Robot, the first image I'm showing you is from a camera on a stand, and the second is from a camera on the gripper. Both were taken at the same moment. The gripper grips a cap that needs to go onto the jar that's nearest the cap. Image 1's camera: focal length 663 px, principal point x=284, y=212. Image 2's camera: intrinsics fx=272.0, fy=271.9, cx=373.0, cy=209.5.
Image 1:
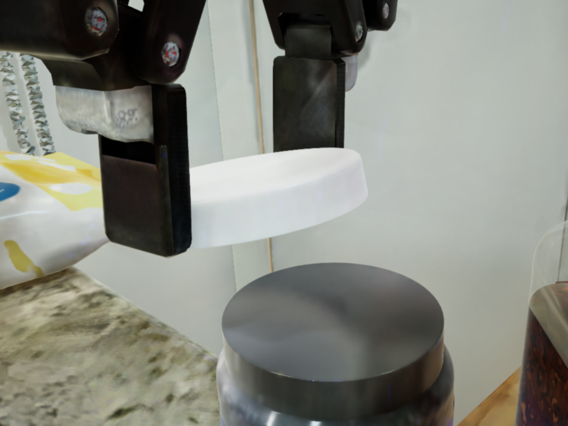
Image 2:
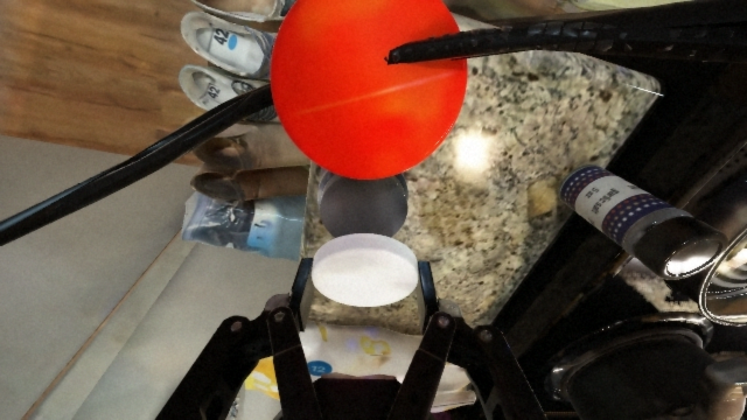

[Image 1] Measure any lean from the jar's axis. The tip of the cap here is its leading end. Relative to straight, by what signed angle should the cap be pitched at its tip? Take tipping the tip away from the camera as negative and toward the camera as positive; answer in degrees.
-11°
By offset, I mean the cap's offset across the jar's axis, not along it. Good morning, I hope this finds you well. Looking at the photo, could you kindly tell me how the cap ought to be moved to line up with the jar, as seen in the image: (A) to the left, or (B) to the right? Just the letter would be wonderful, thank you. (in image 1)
B
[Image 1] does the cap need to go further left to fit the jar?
no
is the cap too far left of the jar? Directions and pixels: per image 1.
yes
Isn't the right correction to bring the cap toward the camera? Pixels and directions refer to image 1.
Yes
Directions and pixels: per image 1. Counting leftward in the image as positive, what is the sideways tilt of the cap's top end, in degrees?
6°
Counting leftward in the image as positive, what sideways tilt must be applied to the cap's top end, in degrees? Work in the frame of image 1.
-6°
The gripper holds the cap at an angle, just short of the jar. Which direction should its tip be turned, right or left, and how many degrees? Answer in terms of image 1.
Left, 6 degrees
